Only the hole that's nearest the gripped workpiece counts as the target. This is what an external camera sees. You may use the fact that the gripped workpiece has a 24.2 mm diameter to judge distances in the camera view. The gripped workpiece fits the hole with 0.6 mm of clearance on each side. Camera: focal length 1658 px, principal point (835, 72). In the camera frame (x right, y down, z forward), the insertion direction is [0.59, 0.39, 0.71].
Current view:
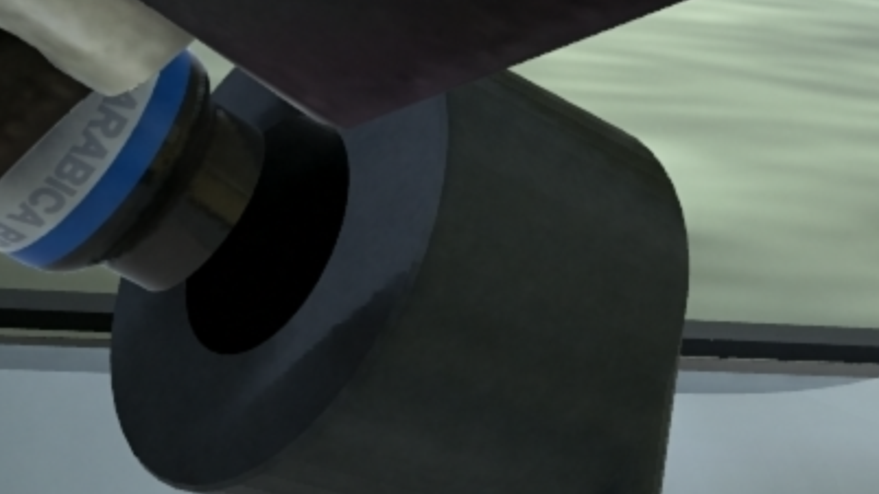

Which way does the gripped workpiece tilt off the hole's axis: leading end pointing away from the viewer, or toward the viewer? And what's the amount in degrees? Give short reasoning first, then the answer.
Leading end at (201, 206)
10 mm back along its center line: (111, 154)
If it were straight, that would be at (107, 170)
The difference has a component of 5.3 px away from the viewer
At about 4.98 px/mm, that's 5.3 / 4.98 = 1.1 mm
Its tail end leans asin(1.1 / 10) = 6° that way, so its leading end points toward the viewer
=> 6 degrees toward

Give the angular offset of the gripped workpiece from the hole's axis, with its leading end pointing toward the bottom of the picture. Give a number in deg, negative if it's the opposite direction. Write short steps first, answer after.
Leading end at (201, 206)
10 mm back along its center line: (111, 154)
If it were straight, that would be at (107, 170)
The difference has a component of 16.2 px toward the top of the picture
At about 11.07 px/mm, that's 16.2 / 11.07 = 1.5 mm
Its tail end leans asin(1.5 / 10) = 9° that way, so its leading end points toward the bottom of the picture
=> 9

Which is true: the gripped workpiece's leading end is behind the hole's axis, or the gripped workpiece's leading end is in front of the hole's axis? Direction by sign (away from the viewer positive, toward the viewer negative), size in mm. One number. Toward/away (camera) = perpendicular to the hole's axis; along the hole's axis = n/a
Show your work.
Leading end at (201, 206), hole at (265, 231)
Gap along the axis ≈ 8.5 mm
Pushed straight in, it lands at (274, 234)
Its miss has a component of 10.0 px toward the viewer
Scale that way ≈ 5.29 px/mm
Offset = 10.0 / 5.29 = 1.9 mm
=> -1.9
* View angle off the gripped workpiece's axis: 68 degrees
